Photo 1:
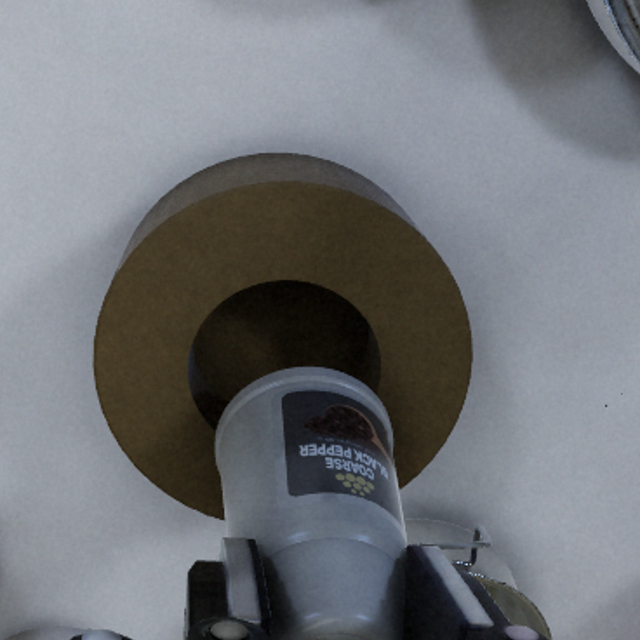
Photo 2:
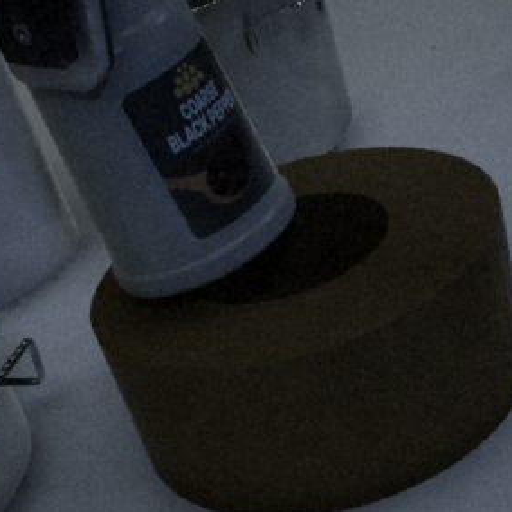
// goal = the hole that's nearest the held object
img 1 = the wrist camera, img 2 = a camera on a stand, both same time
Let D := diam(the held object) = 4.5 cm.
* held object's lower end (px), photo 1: [303, 439]
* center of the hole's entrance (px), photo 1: [285, 372]
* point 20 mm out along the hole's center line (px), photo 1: [289, 409]
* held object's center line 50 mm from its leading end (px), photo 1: [322, 583]
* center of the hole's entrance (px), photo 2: [284, 245]
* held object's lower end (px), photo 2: [207, 243]
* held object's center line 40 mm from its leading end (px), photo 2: [129, 86]
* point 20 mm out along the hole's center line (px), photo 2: [259, 166]
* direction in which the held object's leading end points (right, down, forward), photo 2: [0.43, 0.75, 0.49]
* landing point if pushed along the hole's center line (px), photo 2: [214, 262]
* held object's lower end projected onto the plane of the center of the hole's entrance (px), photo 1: [301, 429]
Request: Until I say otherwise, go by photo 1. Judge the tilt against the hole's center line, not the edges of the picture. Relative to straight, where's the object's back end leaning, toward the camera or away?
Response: It's leaning away from the camera.
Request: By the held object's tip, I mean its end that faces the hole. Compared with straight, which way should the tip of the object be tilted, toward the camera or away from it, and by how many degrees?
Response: Away from the camera, 7°
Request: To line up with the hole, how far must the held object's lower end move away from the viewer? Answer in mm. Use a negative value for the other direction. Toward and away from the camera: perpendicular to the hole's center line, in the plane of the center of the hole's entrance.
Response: -16.9
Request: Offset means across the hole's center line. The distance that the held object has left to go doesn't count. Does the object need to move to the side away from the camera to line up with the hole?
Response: No
